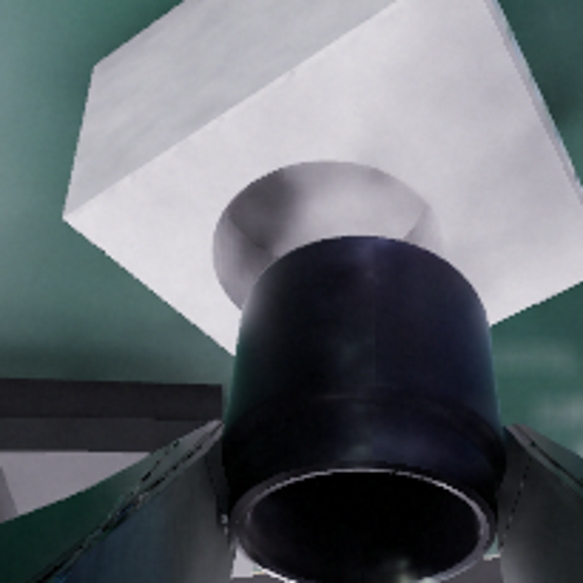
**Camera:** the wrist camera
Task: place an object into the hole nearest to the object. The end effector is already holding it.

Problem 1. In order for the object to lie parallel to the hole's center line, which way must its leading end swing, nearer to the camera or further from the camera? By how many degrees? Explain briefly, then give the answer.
If it were straight, the object would be seen about 46° from end-on
It's seen about 46° from end-on
Its tail end leans 46 - 46 = 0°
Final answer: 0°
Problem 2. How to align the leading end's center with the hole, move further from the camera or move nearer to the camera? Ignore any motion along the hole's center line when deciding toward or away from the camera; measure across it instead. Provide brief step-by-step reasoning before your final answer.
Leading end at (367, 330), hole at (333, 263)
Gap along the axis ≈ 19.6 mm
Pushed straight in, it lands at (355, 246)
Its miss has a component of 14.7 px nearer to the camera
Scale that way ≈ 4.58 px/mm
Offset = 14.7 / 4.58 = 3.2 mm
Final answer: Further
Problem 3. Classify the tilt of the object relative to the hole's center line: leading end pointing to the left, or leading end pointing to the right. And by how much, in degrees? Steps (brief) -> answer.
Leading end at (367, 330)
30 mm back along its center line: (367, 497)
If it were straight, that would be at (390, 497)
The difference has a component of 22.7 px to the left
At about 7.71 px/mm, that's 22.7 / 7.71 = 2.9 mm
Its tail end leans asin(2.9 / 30) = 6° that way, so its leading end points to the right
Final answer: Right, 6°
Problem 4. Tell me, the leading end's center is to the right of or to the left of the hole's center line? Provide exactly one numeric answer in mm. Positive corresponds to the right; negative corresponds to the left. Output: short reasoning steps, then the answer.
Leading end at (367, 330), hole at (333, 263)
Gap along the axis ≈ 19.6 mm
Pushed straight in, it lands at (355, 246)
Its miss has a component of 24.5 px to the right
Scale that way ≈ 5.92 px/mm
Offset = 24.5 / 5.92 = 4.1 mm
Final answer: 4.1
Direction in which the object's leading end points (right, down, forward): [-0.06, -0.80, 0.60]
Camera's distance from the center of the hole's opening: 13.5 cm
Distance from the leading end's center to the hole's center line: 5.2 mm
